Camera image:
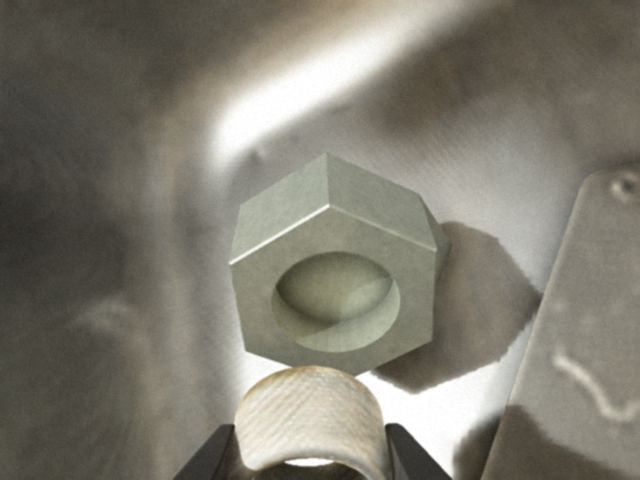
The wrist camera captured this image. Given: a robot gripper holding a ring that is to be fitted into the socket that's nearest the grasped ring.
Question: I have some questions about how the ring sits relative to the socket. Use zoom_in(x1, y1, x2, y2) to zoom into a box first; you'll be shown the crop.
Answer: zoom_in(150, 110, 520, 480)
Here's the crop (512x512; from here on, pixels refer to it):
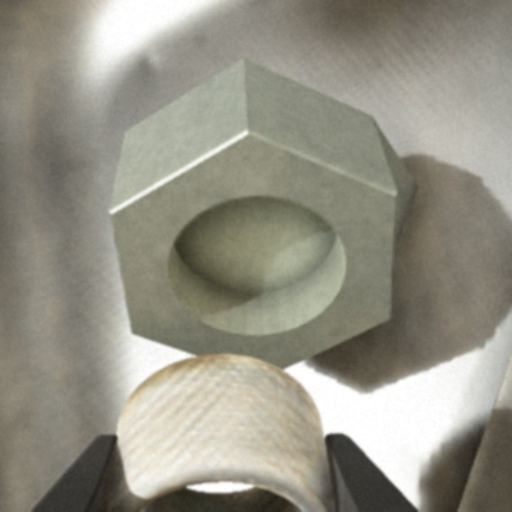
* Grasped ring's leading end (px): (220, 432)
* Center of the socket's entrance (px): (256, 269)
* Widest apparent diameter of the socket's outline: 178 px
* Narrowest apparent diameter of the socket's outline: 138 px
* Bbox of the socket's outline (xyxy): [167, 195, 345, 335]
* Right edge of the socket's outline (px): (346, 267)
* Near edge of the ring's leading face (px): (216, 351)
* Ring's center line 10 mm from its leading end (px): (220, 487)
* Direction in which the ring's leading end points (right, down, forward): [-0.02, -0.46, 0.89]
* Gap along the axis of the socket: 35.8 mm
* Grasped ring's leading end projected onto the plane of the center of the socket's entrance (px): (220, 273)

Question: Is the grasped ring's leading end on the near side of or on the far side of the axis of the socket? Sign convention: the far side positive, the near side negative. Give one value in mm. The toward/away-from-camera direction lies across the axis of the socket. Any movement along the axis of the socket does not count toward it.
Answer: 0.7

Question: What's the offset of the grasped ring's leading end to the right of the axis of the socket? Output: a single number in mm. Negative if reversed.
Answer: -6.6

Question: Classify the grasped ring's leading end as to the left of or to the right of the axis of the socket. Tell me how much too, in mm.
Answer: Left, 6.6 mm

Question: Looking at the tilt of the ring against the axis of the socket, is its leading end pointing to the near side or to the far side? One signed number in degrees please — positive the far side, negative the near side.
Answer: 5

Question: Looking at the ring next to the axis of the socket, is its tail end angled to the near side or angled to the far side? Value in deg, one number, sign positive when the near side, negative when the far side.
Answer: 5
